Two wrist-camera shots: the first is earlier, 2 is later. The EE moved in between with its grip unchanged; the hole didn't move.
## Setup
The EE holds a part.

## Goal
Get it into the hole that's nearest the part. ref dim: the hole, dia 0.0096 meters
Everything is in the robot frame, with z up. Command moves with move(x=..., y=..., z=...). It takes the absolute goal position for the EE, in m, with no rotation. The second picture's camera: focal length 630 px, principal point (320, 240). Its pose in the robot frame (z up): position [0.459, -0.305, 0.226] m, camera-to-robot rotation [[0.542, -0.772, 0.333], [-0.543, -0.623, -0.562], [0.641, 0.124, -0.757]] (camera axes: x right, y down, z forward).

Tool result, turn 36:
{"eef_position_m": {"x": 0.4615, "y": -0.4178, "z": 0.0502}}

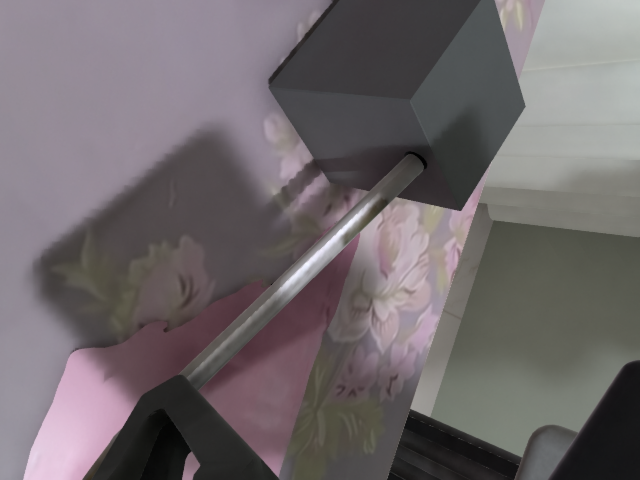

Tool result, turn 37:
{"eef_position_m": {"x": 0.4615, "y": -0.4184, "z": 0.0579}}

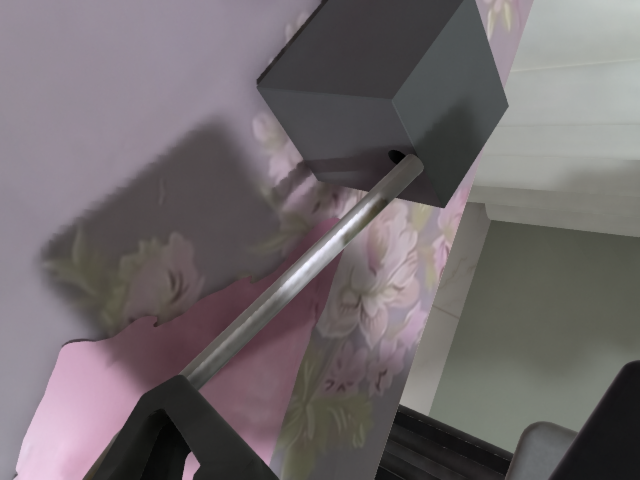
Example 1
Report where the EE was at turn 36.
{"x": 0.4615, "y": -0.4178, "z": 0.0502}
